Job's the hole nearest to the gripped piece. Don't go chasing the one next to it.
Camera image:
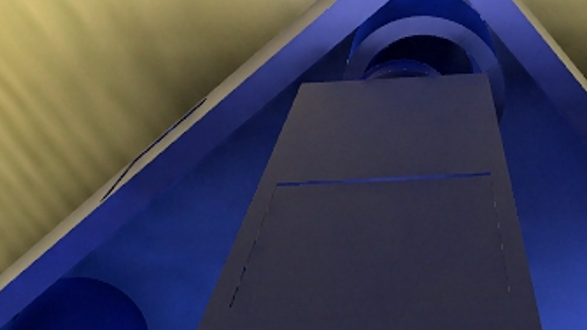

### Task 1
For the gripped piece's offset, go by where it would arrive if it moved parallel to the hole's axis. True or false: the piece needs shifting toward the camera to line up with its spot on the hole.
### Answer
True
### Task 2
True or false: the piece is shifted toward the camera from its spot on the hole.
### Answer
False
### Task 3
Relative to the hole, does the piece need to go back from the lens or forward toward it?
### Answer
Forward toward the lens, 2.1 mm.
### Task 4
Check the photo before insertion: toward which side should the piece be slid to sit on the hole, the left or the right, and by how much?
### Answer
The right, 3.7 mm
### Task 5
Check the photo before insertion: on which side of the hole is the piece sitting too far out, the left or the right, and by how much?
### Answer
The left, 3.7 mm
